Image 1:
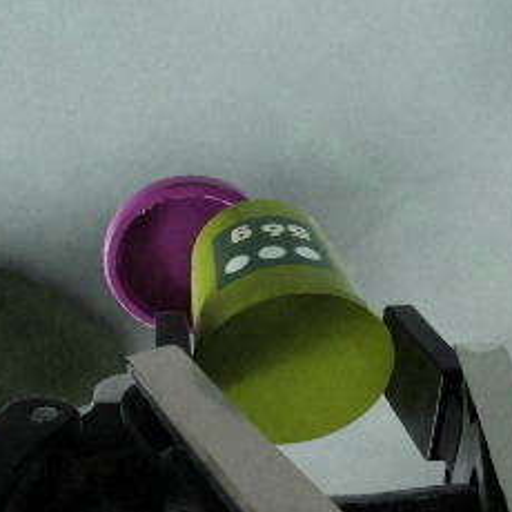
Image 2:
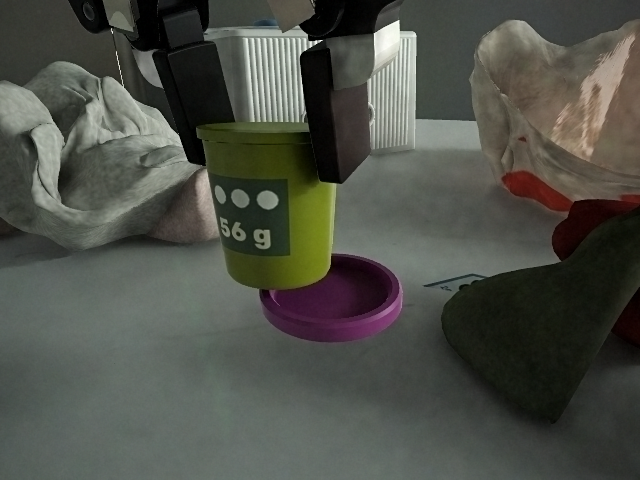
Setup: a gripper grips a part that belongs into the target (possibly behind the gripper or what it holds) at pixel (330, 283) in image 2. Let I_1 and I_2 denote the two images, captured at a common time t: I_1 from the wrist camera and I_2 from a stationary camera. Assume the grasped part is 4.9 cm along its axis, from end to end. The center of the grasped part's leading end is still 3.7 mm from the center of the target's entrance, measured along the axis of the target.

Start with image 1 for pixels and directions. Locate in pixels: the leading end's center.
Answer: x=258, y=254
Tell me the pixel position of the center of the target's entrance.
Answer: x=191, y=264
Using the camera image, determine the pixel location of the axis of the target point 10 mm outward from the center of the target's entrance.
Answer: x=193, y=282
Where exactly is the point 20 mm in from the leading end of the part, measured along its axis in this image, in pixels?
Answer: x=268, y=298
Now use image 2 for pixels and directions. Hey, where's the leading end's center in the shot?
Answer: x=279, y=267
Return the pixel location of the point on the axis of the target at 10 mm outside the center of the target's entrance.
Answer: x=330, y=257
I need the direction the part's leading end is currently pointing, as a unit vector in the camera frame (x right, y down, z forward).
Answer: [-0.01, 0.94, 0.33]
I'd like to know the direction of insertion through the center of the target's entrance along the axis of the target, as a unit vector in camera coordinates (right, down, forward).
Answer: [0.02, 0.91, 0.40]
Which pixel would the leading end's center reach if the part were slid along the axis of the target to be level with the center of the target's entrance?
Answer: x=279, y=276
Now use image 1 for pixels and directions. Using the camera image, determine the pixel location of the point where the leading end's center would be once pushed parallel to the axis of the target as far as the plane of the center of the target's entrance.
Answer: x=257, y=248
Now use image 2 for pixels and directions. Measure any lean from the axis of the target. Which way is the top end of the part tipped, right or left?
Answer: It's tipped right.
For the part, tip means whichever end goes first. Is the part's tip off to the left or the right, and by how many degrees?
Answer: The left, 2°
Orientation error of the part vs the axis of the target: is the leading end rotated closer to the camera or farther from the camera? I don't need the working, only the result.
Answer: Closer
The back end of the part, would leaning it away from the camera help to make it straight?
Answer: No
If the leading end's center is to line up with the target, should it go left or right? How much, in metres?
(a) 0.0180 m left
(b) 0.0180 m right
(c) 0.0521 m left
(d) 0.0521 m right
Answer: b
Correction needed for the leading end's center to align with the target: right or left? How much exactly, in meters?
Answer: 0.0180 m right
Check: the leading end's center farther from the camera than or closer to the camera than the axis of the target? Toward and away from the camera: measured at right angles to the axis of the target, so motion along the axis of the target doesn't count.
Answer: Farther
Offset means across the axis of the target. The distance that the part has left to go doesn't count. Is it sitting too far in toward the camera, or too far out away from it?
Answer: Too far out away from it
